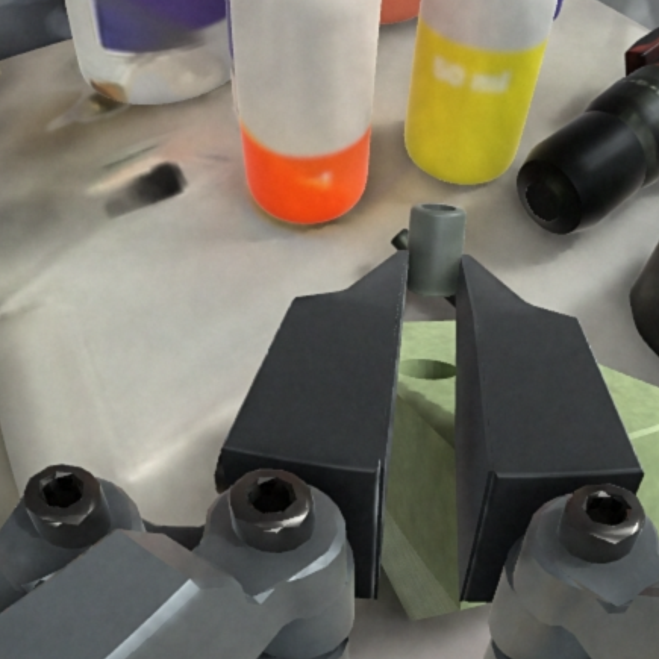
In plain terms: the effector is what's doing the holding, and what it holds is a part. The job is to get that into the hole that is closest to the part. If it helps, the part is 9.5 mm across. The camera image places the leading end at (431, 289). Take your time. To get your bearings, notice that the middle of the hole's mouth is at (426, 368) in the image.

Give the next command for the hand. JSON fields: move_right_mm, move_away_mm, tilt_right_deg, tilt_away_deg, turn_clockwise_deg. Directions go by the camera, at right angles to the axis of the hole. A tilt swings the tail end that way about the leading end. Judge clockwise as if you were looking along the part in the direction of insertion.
{"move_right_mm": 0.2, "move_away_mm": 5.0, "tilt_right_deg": -1, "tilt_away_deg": 9, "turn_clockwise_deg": 0}
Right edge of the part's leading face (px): (459, 291)
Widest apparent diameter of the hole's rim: 66 px
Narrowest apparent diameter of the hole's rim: 20 px
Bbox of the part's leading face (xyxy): [403, 280, 459, 298]
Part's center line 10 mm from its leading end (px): (436, 234)
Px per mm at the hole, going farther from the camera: 1.7
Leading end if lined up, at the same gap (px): (432, 284)
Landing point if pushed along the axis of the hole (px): (424, 377)
